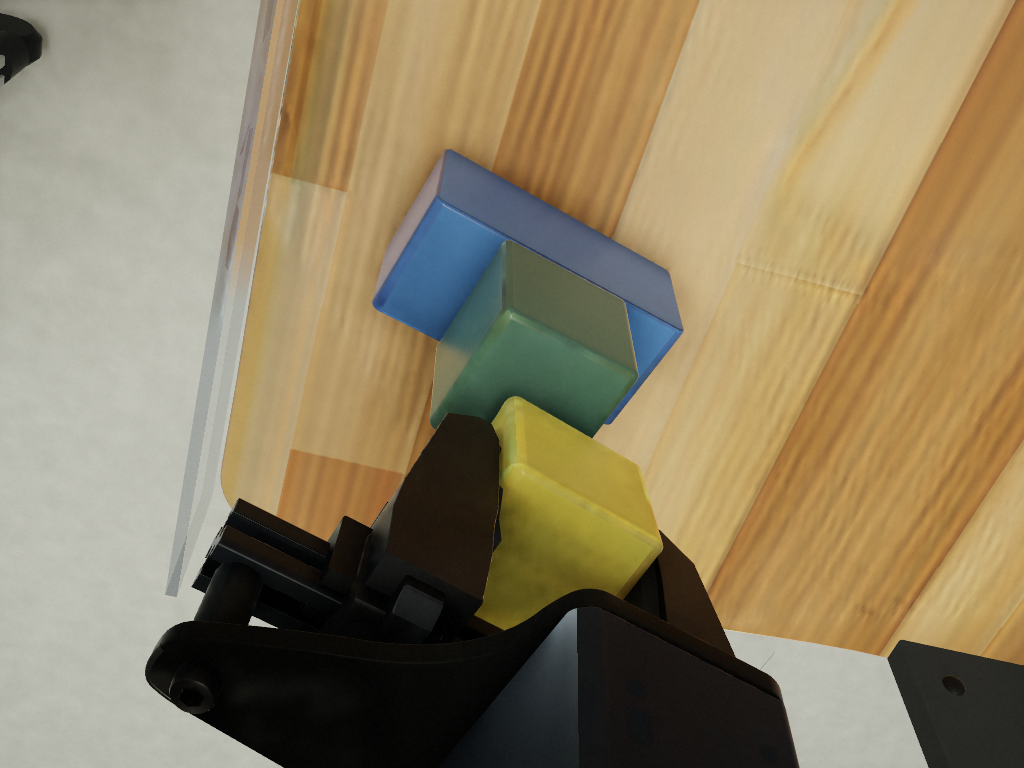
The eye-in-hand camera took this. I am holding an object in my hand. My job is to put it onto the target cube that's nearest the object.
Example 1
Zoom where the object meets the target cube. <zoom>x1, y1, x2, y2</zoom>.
<zoom>270, 210, 780, 720</zoom>
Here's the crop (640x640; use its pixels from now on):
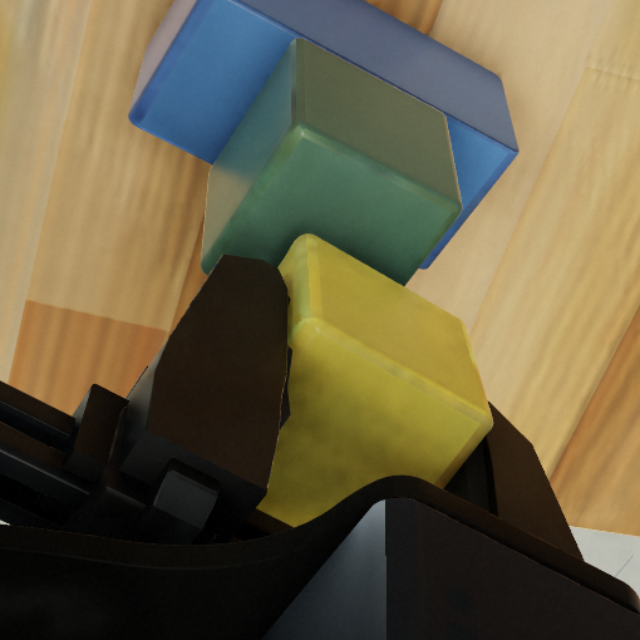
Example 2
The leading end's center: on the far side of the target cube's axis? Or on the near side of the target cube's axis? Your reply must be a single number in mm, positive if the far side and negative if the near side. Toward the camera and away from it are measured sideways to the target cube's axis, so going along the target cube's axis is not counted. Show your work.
Leading end at (332, 352), target cube at (329, 243)
Gap along the axis ≈ 9.1 mm
Pushed straight on, it lands at (331, 316)
Its miss has a component of 72.7 px to the far side
Scale that way ≈ 5.33 px/mm
Offset = 72.7 / 5.33 = 13.6 mm
So: +13.6
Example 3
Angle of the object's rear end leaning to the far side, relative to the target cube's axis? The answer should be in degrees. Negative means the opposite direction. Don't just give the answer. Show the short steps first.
Leading end at (332, 352)
20 mm back along its center line: (338, 421)
If it were straight, that would be at (334, 444)
The difference has a component of 20.4 px to the near side
At about 5.5 px/mm, that's 20.4 / 5.5 = 3.7 mm
Its rear end leans asin(3.7 / 20) = 11° that way, so its leading end points to the far side
So: -11
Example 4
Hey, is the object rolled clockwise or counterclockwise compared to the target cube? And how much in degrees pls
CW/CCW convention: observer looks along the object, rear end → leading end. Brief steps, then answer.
Across its leading end, its midline runs from (247, 305) to (414, 398)
Matched to the target cube, that would run from (245, 308) to (416, 395)
So it's rolled about 2° clockwise
So: 2 degrees clockwise
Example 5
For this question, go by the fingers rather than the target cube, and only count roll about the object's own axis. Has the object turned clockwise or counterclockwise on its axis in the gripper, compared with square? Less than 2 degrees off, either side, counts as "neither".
neither
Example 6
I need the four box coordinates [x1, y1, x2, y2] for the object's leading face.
[194, 224, 471, 471]
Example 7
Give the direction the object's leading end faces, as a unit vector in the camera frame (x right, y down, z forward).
[-0.02, -0.38, 0.92]
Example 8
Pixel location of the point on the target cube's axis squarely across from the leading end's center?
(330, 278)
